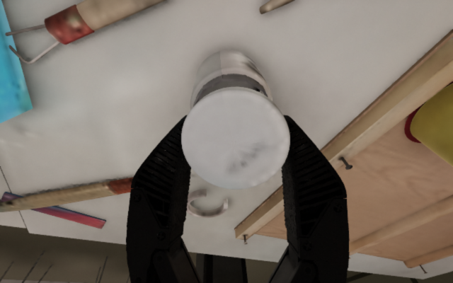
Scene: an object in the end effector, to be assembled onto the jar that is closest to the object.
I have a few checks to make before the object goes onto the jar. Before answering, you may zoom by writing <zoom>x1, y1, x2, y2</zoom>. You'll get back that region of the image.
<zoom>160, 40, 340, 220</zoom>
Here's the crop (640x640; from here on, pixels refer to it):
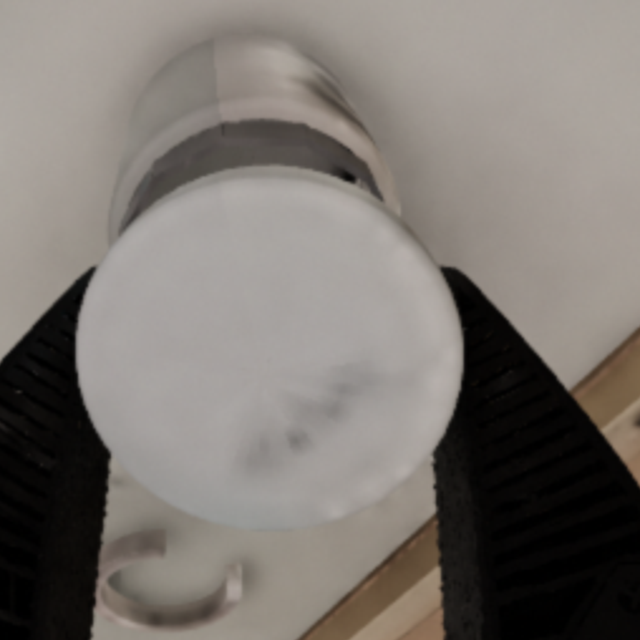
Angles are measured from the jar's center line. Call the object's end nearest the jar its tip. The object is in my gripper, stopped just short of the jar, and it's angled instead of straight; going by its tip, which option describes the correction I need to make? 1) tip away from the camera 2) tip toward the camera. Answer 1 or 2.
2
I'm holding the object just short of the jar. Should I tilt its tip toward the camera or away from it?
Toward the camera.
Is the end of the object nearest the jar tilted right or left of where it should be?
right
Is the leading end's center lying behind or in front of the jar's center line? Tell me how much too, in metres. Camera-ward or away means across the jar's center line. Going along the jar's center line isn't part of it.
behind, 0.0022 m
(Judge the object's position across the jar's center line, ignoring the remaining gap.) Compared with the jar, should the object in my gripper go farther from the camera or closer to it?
It should go closer to the camera.
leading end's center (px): (267, 349)
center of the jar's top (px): (258, 273)
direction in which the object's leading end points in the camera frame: [0.09, -0.41, 0.91]
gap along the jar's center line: 0.0201 m
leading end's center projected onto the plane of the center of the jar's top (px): (258, 283)
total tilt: 17.7°
